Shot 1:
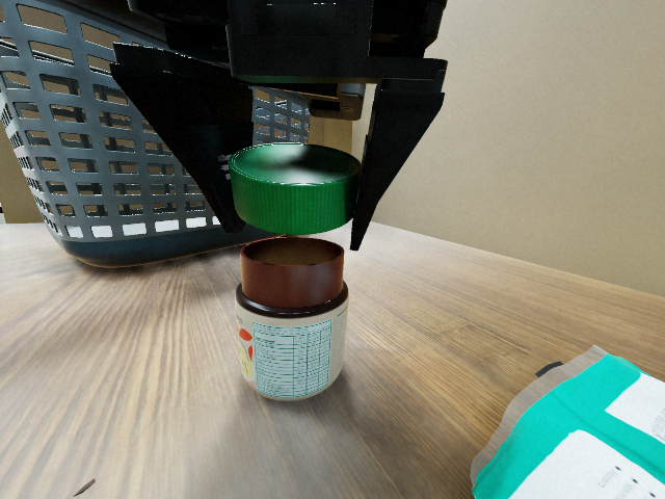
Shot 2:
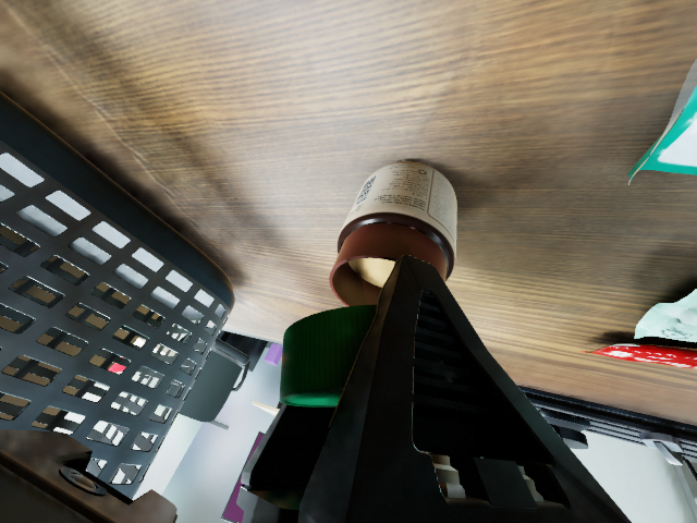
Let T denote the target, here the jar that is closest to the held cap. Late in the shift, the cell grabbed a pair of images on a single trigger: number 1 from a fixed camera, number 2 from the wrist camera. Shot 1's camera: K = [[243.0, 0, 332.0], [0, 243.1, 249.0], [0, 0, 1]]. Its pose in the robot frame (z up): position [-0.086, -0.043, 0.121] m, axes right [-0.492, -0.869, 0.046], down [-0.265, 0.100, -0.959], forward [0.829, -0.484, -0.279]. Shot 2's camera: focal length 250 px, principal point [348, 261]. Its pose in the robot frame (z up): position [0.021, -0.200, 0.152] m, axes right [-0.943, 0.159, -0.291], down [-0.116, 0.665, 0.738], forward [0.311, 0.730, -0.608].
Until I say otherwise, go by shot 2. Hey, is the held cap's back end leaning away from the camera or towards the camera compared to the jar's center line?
Away
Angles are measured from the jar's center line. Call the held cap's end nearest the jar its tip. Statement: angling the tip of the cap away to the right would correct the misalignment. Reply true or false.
true
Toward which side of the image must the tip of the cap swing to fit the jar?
Right
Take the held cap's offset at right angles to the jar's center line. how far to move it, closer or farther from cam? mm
farther, 2.9 mm
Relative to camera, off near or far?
Near
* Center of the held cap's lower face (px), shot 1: [297, 202]
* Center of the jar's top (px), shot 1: [294, 248]
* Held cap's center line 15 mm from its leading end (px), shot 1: [297, 176]
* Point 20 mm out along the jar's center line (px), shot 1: [294, 214]
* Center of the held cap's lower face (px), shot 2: [361, 336]
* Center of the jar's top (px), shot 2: [383, 294]
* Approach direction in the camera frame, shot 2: [0.29, -0.74, 0.61]
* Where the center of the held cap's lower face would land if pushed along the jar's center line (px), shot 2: [375, 289]
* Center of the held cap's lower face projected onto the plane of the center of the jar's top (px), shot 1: [297, 246]
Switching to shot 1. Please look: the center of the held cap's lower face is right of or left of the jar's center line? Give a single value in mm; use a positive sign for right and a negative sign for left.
2.1
